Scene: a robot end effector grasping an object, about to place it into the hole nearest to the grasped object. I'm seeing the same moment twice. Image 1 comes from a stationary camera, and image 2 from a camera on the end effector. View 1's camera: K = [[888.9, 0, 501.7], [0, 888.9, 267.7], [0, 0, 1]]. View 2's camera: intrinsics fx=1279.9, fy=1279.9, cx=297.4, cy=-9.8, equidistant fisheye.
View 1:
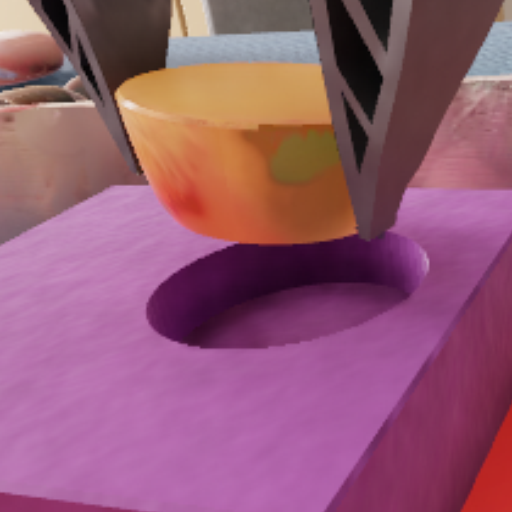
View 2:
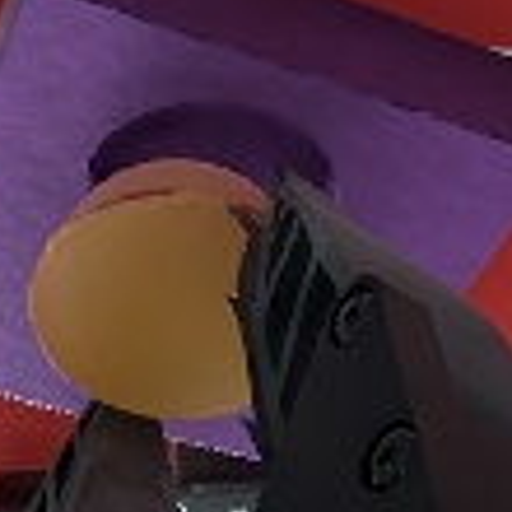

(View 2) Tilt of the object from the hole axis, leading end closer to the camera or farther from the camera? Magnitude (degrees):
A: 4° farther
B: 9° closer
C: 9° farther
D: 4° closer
C
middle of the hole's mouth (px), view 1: [290, 279]
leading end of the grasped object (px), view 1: [281, 206]
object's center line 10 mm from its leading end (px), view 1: [279, 137]
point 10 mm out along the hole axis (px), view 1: [276, 213]
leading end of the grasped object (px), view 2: [180, 244]
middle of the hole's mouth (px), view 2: [209, 201]
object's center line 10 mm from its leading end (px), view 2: [177, 286]
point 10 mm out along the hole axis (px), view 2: [210, 248]
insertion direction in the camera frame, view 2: [-0.05, -0.55, 0.83]
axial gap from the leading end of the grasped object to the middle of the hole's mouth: 9.3 mm
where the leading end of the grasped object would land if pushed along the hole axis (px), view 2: [181, 201]
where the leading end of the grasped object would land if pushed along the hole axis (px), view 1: [293, 267]
